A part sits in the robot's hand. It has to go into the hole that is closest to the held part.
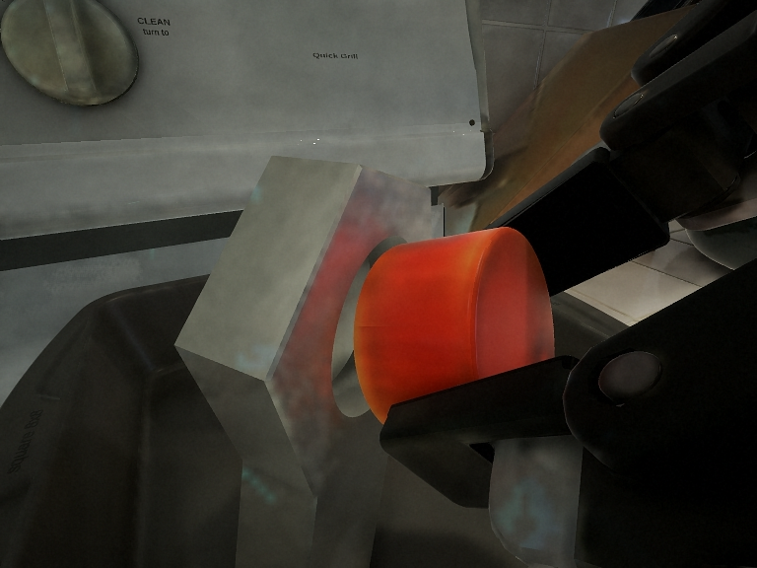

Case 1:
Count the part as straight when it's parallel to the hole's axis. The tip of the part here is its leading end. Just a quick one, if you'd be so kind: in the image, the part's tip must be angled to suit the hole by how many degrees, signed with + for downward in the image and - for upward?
-12°
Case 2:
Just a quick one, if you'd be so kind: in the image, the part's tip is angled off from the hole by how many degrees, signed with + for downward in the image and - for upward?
+12°
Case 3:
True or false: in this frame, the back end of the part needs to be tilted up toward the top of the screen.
False
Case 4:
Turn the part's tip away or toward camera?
toward
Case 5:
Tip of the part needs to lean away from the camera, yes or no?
No
